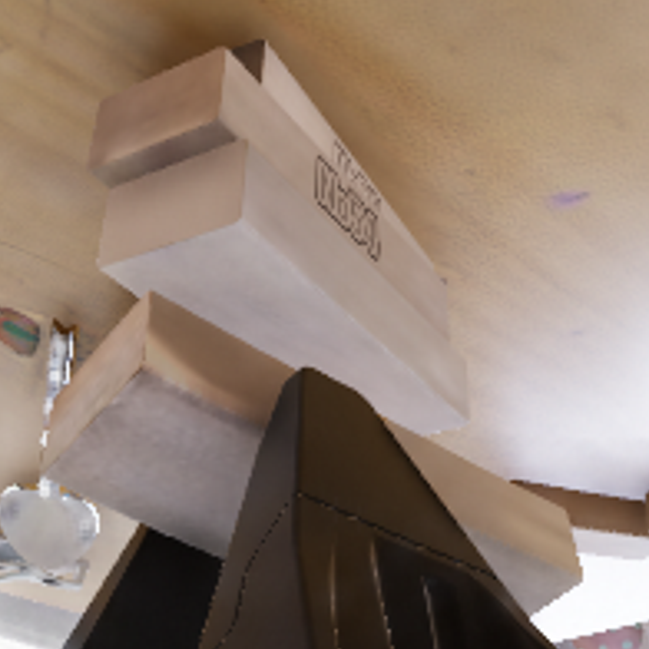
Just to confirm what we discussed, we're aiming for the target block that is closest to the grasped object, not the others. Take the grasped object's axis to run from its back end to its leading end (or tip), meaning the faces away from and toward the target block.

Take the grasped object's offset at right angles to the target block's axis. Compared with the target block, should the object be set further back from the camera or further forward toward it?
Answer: Further back

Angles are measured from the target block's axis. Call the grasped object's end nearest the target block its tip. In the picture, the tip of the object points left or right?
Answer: left

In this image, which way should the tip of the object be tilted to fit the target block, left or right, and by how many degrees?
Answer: Right, 4 degrees

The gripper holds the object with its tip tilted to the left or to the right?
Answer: The tip is tilted to the left.

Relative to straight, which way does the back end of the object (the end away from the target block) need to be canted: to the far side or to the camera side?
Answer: Far side

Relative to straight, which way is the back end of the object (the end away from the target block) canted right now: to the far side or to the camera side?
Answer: Camera side

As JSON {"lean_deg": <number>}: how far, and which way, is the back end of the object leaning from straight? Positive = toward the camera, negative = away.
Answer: {"lean_deg": 20}

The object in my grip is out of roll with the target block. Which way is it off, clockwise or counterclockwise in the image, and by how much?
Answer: Counterclockwise, by 20°.

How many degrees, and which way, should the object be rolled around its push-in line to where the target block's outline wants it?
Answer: 20° clockwise.

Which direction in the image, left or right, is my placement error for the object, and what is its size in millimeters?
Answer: Right, 4 mm

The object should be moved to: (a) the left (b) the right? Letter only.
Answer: a

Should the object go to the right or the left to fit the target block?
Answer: It should go to the left.
